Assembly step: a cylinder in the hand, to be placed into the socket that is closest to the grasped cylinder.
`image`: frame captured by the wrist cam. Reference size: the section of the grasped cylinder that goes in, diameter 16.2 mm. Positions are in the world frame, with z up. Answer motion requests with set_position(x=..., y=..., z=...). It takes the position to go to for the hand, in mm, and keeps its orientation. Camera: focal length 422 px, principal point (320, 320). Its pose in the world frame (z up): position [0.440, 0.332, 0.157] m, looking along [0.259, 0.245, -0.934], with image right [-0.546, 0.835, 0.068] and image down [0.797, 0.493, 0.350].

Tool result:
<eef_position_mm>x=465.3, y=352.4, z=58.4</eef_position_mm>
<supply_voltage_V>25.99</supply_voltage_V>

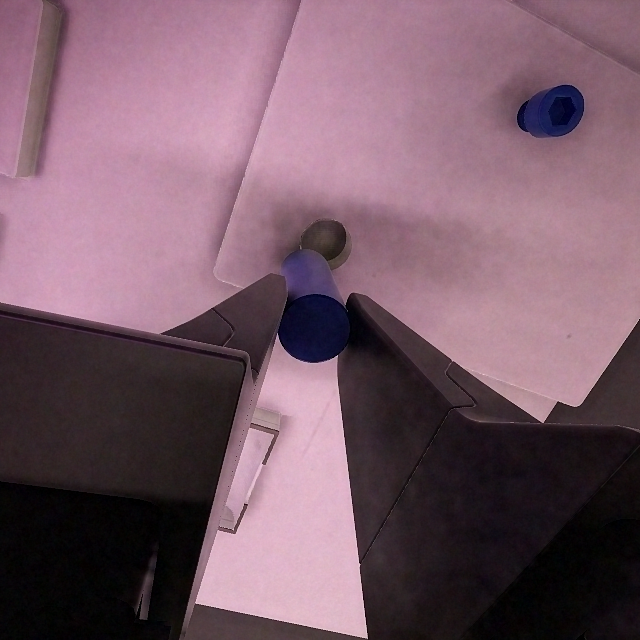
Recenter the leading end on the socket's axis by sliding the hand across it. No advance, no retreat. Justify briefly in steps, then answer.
Now at x=465.3, y=352.4, z=58.4
Move by x=-11.0, y=1.1, z=0.0
x: 465.3 - 11.0 = 454.3
y: 352.4 + 1.1 = 353.5
z: 58.4 + 0.0 = 58.4
=> set_position(x=454.3, y=353.5, z=58.4)
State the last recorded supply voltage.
25.99 V
